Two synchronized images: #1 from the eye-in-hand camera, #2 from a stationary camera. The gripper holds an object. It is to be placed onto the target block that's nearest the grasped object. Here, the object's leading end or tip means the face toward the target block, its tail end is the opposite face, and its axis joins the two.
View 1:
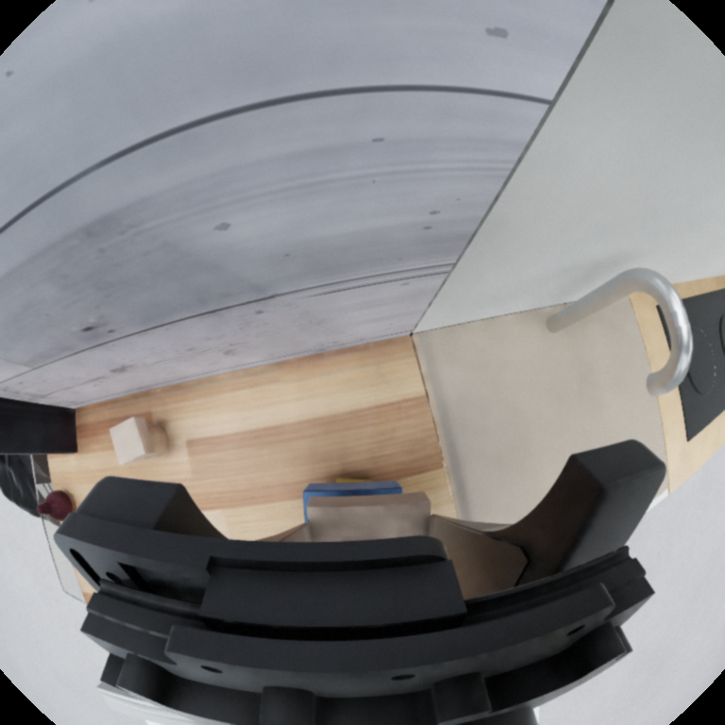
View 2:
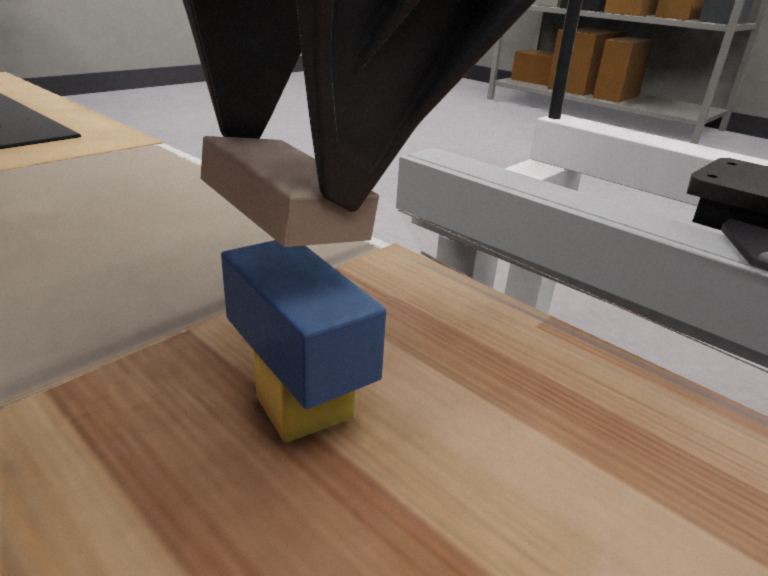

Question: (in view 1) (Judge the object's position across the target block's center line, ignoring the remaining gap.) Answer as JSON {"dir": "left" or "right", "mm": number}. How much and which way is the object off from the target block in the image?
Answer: {"dir": "right", "mm": 8}
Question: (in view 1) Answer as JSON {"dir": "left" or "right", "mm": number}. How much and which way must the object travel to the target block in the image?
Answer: {"dir": "left", "mm": 8}
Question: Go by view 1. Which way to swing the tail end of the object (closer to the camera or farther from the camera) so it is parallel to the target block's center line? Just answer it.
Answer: Closer
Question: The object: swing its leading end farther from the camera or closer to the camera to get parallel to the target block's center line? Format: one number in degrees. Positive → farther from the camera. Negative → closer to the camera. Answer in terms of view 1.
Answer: +9
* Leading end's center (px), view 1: [368, 519]
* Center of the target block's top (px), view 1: [353, 512]
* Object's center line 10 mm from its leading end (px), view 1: [369, 528]
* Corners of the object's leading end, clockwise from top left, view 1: [309, 496], [425, 491], [424, 538], [313, 543]
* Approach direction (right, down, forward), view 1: [-0.04, 0.19, 0.98]
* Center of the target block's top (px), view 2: [297, 277]
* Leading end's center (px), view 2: [280, 207]
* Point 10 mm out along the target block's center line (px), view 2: [297, 248]
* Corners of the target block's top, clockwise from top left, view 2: [218, 251], [293, 234], [389, 306], [303, 335]
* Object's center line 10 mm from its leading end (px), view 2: [283, 175]
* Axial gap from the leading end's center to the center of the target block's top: 21 mm
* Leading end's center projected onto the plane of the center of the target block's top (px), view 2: [282, 268]
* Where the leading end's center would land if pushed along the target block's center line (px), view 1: [366, 509]
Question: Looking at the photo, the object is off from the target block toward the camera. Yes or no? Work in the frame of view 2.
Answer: No
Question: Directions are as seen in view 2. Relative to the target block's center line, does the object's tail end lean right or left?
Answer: Right
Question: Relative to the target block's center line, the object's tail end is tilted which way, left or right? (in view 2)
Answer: Right
